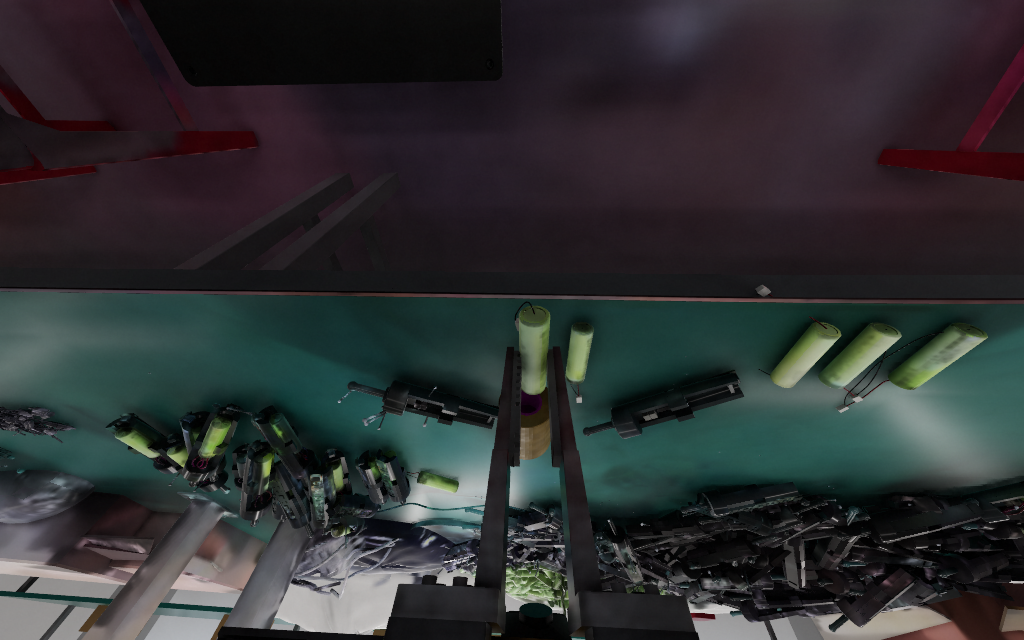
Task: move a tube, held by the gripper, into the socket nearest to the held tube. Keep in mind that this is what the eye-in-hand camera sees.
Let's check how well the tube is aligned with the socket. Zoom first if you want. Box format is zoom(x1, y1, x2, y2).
zoom(450, 280, 610, 440)
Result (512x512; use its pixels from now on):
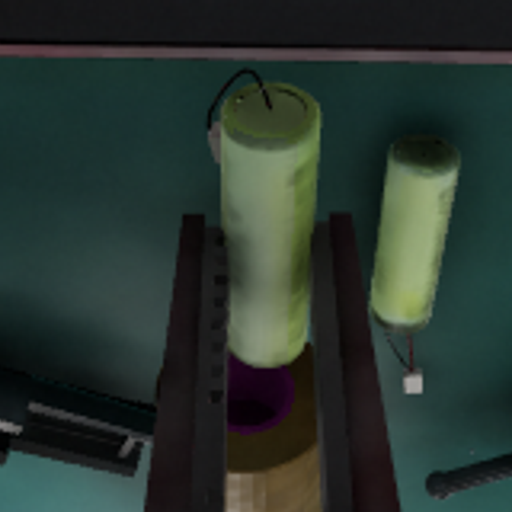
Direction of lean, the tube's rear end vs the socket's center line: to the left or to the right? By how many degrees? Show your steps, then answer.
Leading end at (265, 338)
50 mm back along its center line: (270, 118)
If it were straight, that would be at (272, 124)
The difference has a component of 2.8 px to the left
At about 6.99 px/mm, that's 2.8 / 6.99 = 0.4 mm
Its rear end leans asin(0.4 / 50) = 0° that way
So: 0 deg
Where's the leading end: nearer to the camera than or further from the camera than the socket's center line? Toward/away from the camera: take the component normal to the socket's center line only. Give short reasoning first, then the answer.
Leading end at (265, 338), socket at (245, 389)
Gap along the axis ≈ 10.5 mm
Pushed straight in, it lands at (264, 373)
Its miss has a component of 16.7 px further from the camera
Scale that way ≈ 4.67 px/mm
Offset = 16.7 / 4.67 = 3.6 mm
So: Further
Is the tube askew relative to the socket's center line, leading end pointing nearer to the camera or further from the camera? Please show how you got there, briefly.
If it were straight, the tube would be seen about 37° from end-on
It's seen about 38° from end-on
Its rear end leans 38 - 37 = 1° further from the camera, so its leading end points nearer to the camera
So: Nearer
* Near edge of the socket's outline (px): (243, 426)
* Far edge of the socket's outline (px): (246, 354)
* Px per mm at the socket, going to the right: 5.5
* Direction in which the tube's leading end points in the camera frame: [0.03, 0.77, 0.63]
